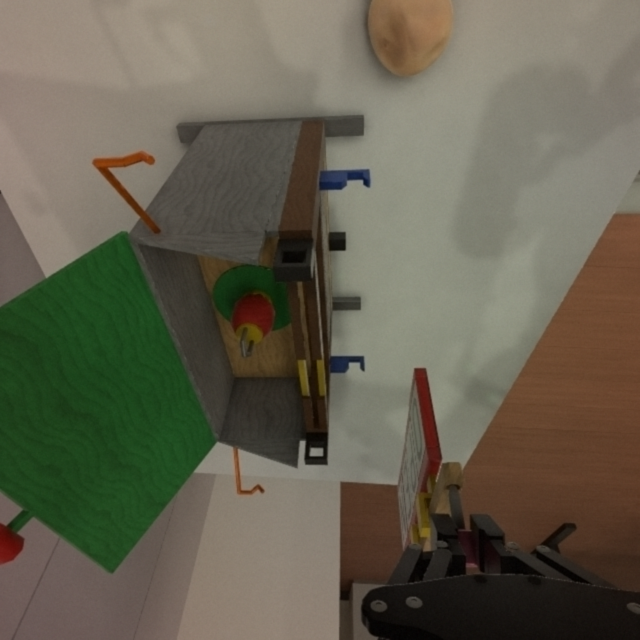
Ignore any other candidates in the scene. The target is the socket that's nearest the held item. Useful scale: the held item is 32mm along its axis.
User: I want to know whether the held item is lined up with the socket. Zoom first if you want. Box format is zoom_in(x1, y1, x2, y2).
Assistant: zoom_in(400, 460, 500, 560)
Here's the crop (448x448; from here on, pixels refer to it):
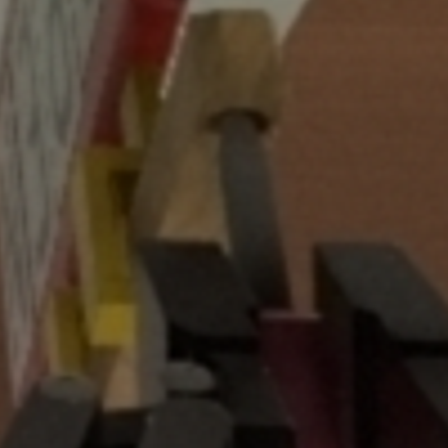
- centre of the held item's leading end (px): (236, 114)
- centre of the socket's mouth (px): (237, 122)
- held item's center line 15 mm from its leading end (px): (260, 275)
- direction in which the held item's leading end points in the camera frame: [0.02, -0.83, 0.56]
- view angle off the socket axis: 66 degrees
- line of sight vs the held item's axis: 78 degrees
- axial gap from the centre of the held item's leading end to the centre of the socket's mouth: 0.8 mm
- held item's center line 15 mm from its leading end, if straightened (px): (265, 266)
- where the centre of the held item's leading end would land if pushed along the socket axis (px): (234, 107)
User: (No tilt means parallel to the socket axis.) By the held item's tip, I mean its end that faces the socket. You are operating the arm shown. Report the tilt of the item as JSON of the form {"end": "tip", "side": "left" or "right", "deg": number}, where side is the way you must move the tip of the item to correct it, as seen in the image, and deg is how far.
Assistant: {"end": "tip", "side": "left", "deg": 3}
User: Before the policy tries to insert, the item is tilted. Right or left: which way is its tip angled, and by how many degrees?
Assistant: Right, 3 degrees
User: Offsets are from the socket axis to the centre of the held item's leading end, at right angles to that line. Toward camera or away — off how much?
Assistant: 3.6 mm toward the camera.
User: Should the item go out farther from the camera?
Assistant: Yes
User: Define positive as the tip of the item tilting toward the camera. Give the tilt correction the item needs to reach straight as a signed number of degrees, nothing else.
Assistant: -12
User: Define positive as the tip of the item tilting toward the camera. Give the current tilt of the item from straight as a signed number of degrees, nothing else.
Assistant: 12
